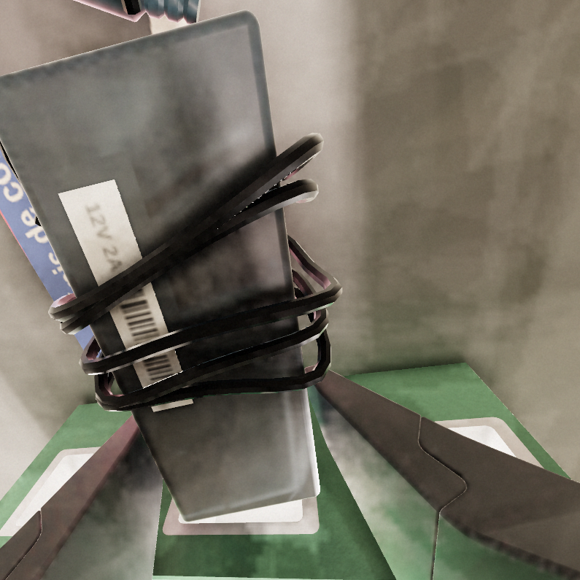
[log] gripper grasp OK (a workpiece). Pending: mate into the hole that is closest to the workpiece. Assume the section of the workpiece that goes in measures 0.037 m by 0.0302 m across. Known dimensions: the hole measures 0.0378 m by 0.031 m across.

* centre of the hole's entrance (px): [242, 477]
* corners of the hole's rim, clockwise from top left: [199, 445], [298, 438], [303, 521], [176, 523]
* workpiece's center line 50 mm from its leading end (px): [203, 314]
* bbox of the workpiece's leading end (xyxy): [183, 422, 322, 526]
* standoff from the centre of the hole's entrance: 10 mm
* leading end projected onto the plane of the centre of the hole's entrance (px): [253, 489]
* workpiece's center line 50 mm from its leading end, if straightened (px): [200, 317]
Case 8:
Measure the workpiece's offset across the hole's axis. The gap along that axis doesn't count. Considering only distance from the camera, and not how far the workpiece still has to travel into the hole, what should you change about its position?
Move it farther from the camera
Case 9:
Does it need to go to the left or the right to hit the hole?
left
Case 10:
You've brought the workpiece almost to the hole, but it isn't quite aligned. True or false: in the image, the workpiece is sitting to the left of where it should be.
False
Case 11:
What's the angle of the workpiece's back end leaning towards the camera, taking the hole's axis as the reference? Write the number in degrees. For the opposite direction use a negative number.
-1
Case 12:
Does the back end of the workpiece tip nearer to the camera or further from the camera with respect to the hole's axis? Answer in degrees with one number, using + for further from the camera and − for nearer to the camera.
1
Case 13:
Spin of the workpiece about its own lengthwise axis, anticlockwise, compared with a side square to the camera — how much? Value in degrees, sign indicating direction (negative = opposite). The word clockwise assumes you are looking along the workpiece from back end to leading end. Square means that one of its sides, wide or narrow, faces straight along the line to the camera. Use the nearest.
-7
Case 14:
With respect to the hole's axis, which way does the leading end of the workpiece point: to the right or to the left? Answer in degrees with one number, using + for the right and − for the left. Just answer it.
-1
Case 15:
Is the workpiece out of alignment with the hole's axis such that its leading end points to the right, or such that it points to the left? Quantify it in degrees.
left, 1°
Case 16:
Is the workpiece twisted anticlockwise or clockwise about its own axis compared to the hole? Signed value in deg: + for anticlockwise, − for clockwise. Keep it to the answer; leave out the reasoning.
11
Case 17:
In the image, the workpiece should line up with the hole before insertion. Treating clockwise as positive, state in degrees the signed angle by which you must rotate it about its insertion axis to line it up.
+11°
